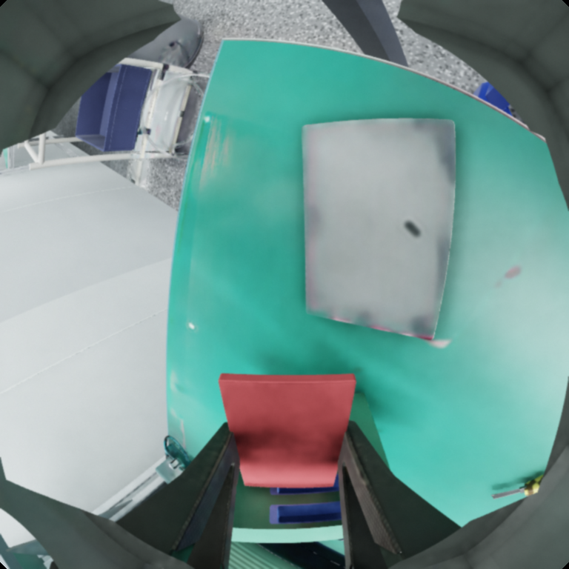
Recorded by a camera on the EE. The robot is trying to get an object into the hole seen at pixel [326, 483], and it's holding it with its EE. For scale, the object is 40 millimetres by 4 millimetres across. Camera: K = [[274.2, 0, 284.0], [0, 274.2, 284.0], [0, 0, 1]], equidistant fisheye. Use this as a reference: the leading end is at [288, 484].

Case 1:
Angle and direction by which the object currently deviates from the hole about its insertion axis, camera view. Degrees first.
3° clockwise
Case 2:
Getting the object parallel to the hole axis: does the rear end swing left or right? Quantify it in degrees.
0 degrees
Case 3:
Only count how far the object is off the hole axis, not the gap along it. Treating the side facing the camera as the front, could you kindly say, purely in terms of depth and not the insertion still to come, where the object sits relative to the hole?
In front of it
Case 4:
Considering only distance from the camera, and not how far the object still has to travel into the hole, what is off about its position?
It is too close to the camera
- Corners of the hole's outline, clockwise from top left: [277, 478], [371, 470], [375, 484], [277, 493]
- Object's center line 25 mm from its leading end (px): [288, 457]
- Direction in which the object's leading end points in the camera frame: [0.02, 0.93, 0.37]
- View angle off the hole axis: 27 degrees
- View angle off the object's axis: 26 degrees
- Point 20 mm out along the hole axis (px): [330, 462]
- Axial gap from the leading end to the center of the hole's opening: 0.7 mm
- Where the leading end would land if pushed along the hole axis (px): [288, 485]
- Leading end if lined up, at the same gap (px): [326, 482]
